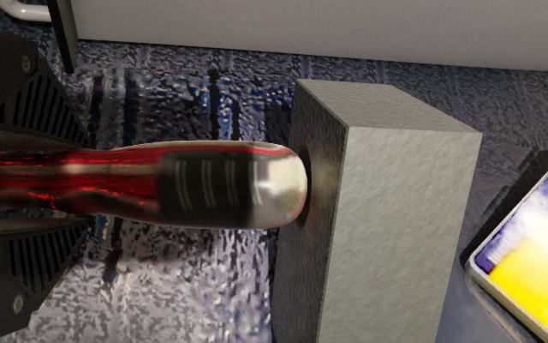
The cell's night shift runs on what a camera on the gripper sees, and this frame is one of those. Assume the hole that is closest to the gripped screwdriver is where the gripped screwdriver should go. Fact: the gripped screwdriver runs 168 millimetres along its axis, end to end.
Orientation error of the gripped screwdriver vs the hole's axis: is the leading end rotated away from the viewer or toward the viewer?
toward
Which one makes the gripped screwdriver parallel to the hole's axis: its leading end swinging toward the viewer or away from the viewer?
away
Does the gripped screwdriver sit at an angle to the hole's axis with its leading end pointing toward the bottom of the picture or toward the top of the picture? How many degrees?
0.8° up
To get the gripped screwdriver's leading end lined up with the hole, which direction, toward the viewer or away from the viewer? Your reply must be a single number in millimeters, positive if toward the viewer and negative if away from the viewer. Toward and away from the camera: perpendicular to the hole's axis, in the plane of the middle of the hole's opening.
-13.2
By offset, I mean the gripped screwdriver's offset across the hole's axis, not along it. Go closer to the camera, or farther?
Farther.
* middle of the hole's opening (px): (301, 185)
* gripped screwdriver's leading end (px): (307, 186)
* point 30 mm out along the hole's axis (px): (222, 183)
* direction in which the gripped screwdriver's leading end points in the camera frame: [1.00, 0.02, -0.04]
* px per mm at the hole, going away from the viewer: 0.6
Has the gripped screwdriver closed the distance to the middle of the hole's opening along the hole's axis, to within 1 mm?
yes
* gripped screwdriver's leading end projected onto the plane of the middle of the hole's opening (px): (309, 186)
